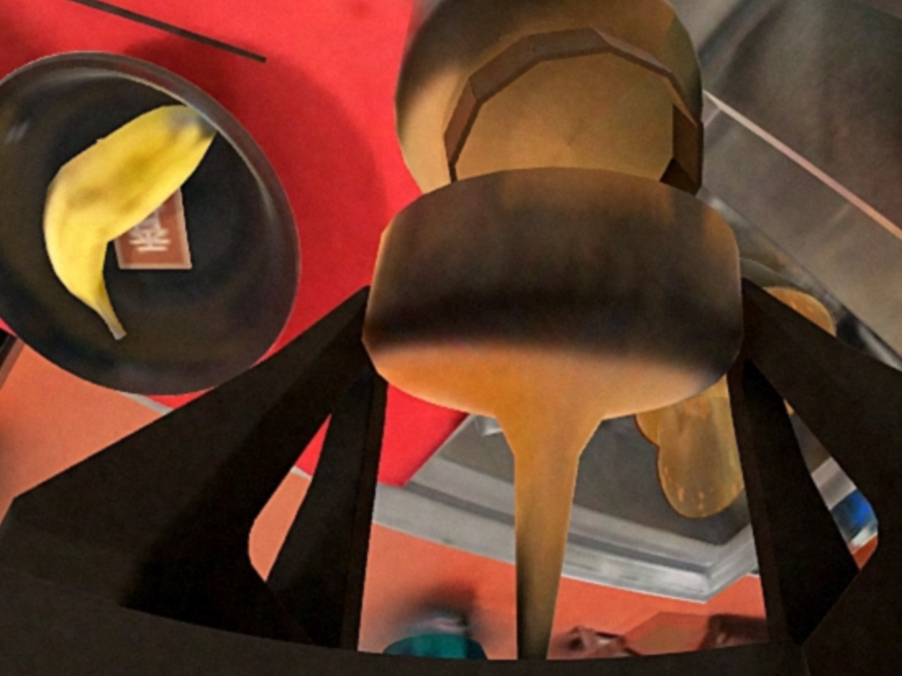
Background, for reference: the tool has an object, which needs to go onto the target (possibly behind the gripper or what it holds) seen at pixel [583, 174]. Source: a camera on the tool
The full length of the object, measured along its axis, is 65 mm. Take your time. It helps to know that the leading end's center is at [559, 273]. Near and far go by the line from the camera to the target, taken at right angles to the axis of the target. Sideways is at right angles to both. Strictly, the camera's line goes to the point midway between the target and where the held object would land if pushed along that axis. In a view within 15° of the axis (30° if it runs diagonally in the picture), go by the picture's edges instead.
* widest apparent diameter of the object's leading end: 358 px
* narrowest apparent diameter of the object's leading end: 171 px
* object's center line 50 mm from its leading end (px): [560, 574]
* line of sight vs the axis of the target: 30.5°
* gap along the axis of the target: 2.8 cm
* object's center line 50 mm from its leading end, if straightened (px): [653, 512]
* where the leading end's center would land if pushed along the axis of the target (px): [529, 197]
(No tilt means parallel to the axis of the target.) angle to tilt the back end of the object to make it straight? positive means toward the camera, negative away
+22.3°
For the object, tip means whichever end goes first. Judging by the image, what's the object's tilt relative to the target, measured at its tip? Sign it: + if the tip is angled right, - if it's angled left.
20.4°
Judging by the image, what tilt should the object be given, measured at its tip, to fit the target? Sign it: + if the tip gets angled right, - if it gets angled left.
-20.4°
